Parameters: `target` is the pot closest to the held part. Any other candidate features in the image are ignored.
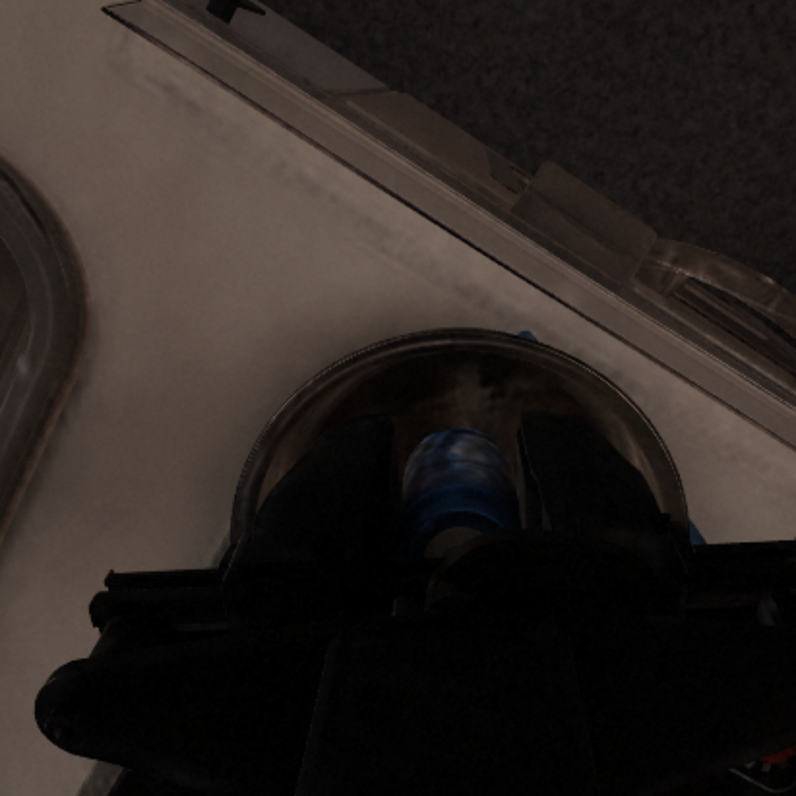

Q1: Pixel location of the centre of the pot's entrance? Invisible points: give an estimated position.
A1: [458, 554]
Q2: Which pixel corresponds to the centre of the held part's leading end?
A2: [459, 477]
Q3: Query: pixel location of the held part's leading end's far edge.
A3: [458, 527]
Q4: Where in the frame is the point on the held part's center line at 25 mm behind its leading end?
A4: [460, 534]
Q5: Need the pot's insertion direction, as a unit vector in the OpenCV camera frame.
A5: [0.02, -0.40, 0.92]
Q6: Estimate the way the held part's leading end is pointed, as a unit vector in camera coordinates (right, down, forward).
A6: [0.01, -0.40, 0.92]
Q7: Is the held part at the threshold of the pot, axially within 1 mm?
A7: no
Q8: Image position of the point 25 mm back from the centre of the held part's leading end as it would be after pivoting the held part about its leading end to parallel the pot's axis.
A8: [457, 533]
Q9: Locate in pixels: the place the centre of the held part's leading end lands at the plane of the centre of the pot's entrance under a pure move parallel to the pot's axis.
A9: [459, 461]
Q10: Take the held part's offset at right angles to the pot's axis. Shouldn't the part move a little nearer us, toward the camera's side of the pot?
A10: No
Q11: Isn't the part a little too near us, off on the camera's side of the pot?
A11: Yes
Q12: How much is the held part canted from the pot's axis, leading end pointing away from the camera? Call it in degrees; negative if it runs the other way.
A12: 0
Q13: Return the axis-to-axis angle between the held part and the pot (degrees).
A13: 1°
